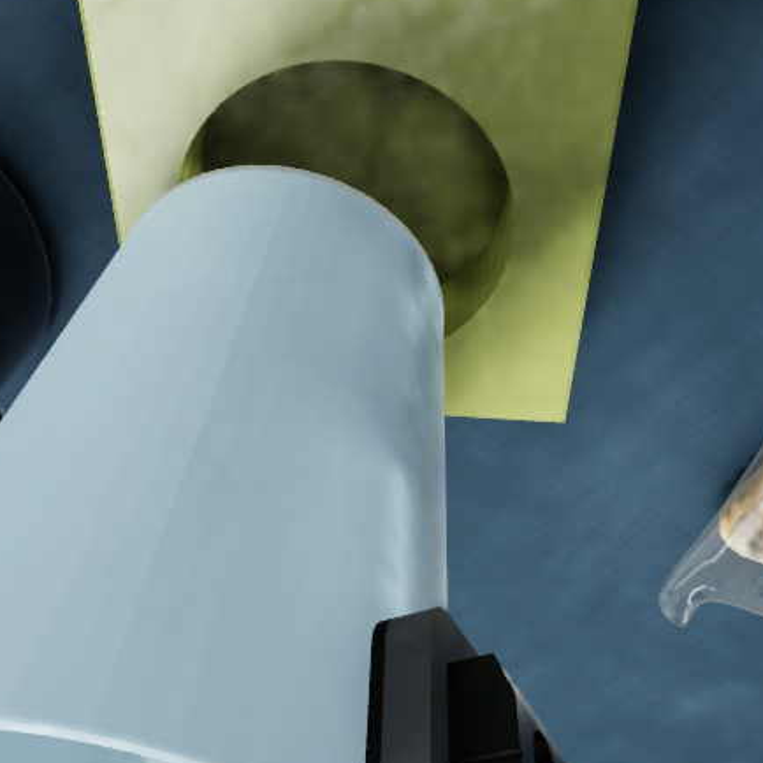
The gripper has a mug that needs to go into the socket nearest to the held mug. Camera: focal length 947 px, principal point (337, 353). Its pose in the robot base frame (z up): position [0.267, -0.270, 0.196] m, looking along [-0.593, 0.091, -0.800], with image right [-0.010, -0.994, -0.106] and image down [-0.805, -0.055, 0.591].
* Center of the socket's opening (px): (342, 227)
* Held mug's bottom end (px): (281, 306)
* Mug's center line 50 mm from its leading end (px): (220, 508)
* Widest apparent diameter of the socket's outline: 340 px
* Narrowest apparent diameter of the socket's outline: 298 px
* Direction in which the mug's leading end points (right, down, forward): [0.14, -0.66, 0.74]
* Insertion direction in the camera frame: [0.11, -0.59, 0.80]
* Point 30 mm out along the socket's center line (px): (325, 311)
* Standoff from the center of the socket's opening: 14.5 mm
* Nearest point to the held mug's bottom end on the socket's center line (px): (334, 265)
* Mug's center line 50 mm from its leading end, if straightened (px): (230, 490)
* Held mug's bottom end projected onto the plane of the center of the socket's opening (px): (291, 267)
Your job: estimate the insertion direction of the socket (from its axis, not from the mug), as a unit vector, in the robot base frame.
[0.00, 0.00, -1.00]
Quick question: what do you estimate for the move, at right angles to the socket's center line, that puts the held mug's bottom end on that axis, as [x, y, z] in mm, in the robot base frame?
[9.9, -10.6, 0.0]
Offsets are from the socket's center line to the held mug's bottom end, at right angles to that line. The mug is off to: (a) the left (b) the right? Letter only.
a
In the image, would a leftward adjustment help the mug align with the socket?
No
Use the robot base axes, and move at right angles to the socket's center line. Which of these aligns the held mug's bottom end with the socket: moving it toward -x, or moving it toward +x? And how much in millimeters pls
+x, 9.9 mm
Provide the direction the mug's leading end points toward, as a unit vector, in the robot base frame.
[0.09, -0.04, -1.00]
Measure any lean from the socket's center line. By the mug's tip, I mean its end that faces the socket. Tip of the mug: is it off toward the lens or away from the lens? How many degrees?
Toward the lens, 5°
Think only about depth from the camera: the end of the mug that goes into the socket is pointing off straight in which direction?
Toward the camera
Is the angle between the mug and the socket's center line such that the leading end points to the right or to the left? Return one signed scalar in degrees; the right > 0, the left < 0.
1
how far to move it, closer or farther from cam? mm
closer, 12.0 mm
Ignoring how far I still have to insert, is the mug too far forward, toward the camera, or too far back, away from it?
It's too far back.
